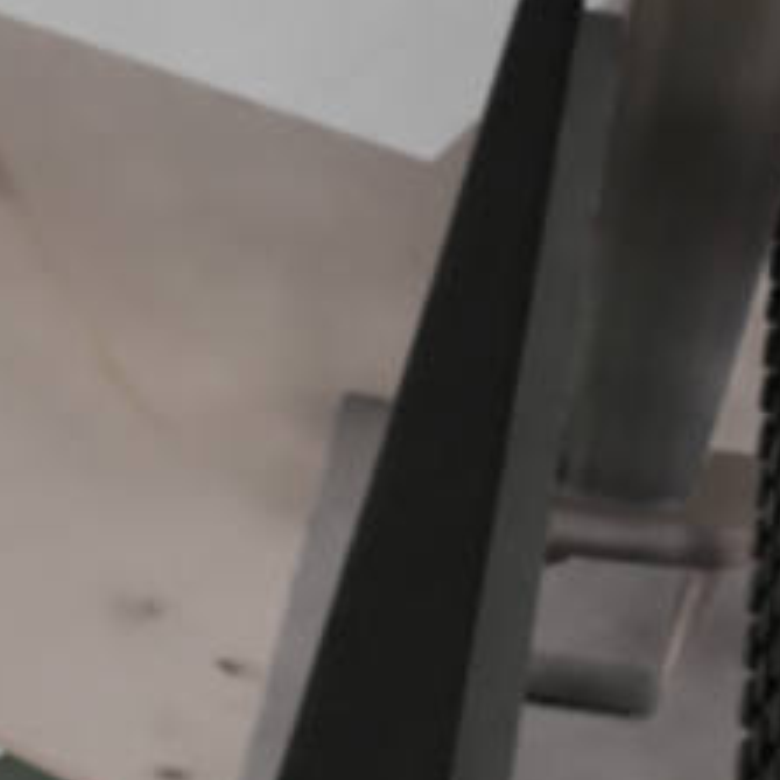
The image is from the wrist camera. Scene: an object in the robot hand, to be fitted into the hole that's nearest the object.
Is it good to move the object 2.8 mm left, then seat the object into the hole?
No. Tilt the object's tail end 7° towards the camera, pivoting on its leading end. Then make that move, and slide it straight in.

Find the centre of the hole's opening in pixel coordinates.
(531, 677)

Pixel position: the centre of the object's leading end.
(559, 667)

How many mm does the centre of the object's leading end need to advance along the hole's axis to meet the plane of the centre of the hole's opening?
3.1 mm

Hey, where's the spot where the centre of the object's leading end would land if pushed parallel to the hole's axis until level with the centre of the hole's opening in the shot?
(555, 680)
